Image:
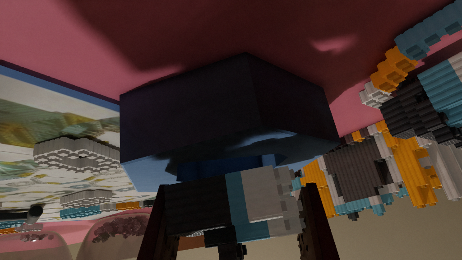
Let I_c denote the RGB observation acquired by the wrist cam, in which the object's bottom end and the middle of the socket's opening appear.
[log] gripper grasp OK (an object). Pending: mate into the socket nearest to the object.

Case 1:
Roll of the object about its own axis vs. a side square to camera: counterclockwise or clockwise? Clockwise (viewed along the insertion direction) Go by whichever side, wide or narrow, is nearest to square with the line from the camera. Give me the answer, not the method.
Counterclockwise
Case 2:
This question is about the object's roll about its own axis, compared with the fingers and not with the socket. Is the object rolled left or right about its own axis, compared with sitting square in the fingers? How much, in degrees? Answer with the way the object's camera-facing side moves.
Left, 7.3°
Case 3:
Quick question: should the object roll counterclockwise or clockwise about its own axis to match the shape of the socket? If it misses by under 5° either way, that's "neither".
Clockwise
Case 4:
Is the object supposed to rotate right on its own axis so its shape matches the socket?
Yes
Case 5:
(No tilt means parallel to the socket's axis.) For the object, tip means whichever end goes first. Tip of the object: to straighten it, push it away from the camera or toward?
Toward
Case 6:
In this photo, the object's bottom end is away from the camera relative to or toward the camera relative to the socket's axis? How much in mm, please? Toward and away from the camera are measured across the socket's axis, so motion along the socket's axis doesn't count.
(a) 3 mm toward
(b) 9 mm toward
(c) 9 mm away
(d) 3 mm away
b
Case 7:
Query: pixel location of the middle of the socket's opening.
(229, 170)
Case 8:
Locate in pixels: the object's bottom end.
(235, 183)
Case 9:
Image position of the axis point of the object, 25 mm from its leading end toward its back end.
(245, 247)
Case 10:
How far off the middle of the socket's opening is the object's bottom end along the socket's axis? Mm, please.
8 mm
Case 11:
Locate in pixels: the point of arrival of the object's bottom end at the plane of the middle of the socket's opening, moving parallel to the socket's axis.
(232, 165)
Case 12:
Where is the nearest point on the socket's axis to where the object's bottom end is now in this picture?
(232, 187)
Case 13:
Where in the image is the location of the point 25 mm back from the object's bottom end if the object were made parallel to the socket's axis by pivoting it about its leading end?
(246, 247)
